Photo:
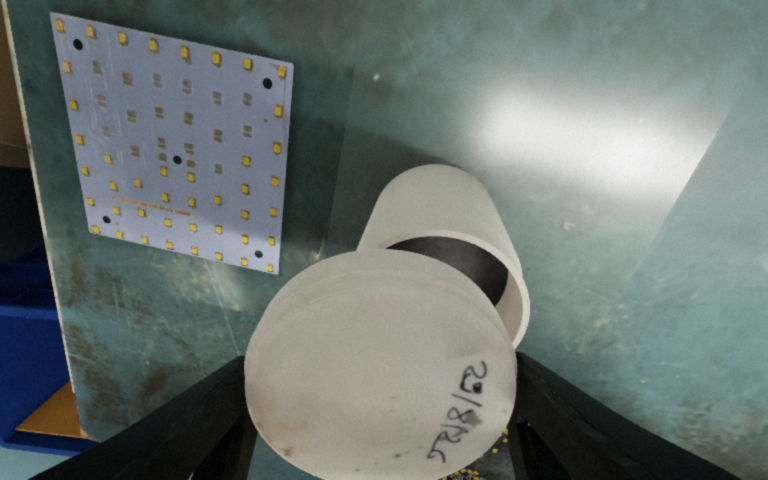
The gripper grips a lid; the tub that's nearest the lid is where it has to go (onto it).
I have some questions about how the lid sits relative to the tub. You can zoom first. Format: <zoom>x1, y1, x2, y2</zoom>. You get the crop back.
<zoom>210, 60, 630, 480</zoom>
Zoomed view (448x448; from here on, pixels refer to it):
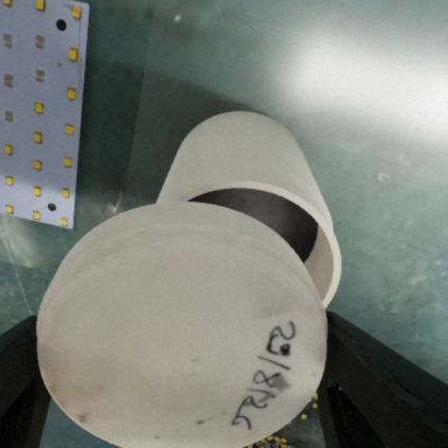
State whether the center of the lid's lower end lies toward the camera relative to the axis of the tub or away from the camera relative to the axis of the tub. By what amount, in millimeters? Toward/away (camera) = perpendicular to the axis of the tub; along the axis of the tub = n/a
away, 3.4 mm
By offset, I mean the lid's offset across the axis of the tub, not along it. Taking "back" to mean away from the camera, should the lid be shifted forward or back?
forward
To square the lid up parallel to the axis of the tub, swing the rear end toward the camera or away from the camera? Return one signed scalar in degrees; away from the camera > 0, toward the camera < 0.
1
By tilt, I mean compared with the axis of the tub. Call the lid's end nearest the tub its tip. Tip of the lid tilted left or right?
Left
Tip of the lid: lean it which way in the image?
Right
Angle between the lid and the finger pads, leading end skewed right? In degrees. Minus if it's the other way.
0
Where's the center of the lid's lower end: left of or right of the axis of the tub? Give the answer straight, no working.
left
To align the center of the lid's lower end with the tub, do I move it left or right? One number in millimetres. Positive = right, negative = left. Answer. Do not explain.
13.2
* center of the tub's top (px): (238, 270)
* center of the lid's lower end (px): (182, 315)
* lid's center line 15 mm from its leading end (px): (181, 366)
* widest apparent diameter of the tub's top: 199 px
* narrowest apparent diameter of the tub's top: 163 px
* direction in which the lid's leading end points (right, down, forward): [0.00, -0.42, 0.91]
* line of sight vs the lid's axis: 42 degrees
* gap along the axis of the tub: 15.7 mm
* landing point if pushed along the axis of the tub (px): (189, 275)
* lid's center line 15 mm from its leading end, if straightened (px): (173, 366)
